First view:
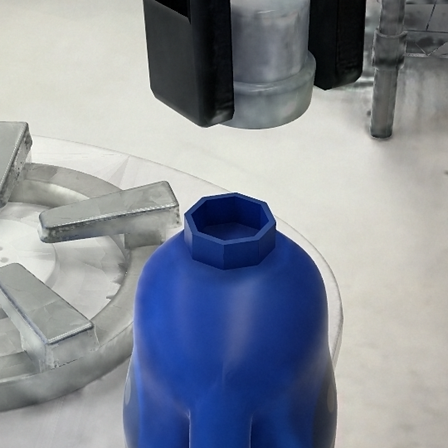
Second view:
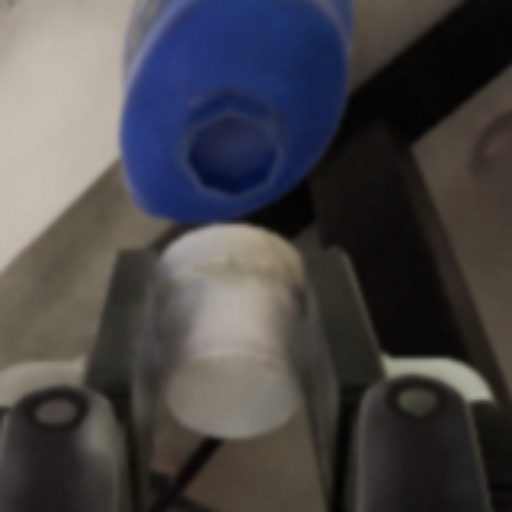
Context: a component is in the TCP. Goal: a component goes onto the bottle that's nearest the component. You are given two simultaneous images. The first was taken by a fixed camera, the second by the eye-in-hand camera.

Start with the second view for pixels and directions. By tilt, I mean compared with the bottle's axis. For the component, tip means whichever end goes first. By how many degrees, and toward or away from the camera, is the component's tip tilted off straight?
6.9 degrees, toward the camera.
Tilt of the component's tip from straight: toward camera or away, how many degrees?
Toward, 6.9°
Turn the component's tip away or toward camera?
away
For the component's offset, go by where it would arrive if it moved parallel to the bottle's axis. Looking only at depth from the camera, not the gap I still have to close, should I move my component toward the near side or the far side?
Toward the near side.
